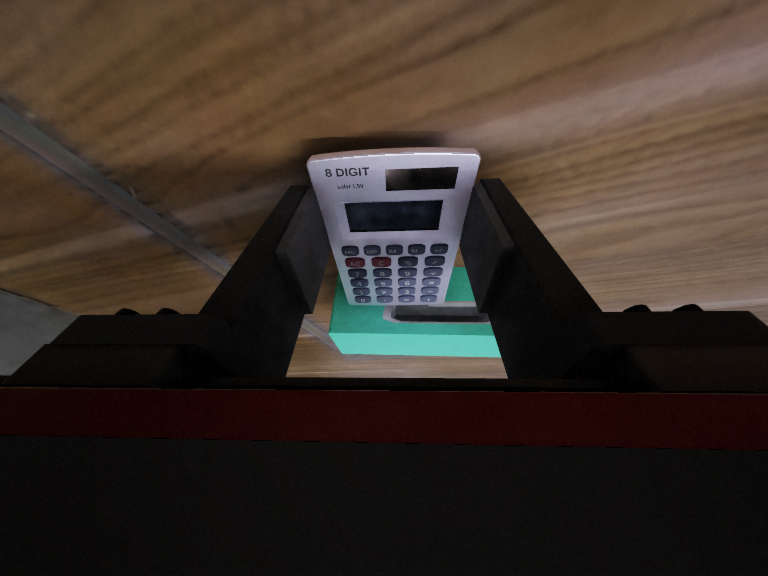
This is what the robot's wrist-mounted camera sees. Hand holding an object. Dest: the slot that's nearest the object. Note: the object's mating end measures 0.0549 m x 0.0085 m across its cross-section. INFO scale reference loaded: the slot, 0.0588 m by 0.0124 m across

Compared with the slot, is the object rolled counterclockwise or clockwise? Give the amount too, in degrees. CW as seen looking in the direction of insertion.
counterclockwise, 2°
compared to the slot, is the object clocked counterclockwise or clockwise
counterclockwise
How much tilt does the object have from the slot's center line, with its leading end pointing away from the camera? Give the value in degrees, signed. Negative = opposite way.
-5
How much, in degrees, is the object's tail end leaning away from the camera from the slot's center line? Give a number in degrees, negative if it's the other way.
5
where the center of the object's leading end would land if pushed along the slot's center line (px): [395, 302]
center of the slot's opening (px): [442, 312]
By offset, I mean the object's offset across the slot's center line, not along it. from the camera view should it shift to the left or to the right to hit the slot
to the right
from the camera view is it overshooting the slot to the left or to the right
to the left
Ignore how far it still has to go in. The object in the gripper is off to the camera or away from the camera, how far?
Away from the camera, 1.9 mm.
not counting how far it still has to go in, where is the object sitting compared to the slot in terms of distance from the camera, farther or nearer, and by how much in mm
farther, 1.9 mm
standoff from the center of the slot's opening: 2.0 mm
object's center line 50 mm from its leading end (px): [394, 237]
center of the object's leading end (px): [395, 301]
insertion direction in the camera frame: [0.06, 0.51, 0.86]
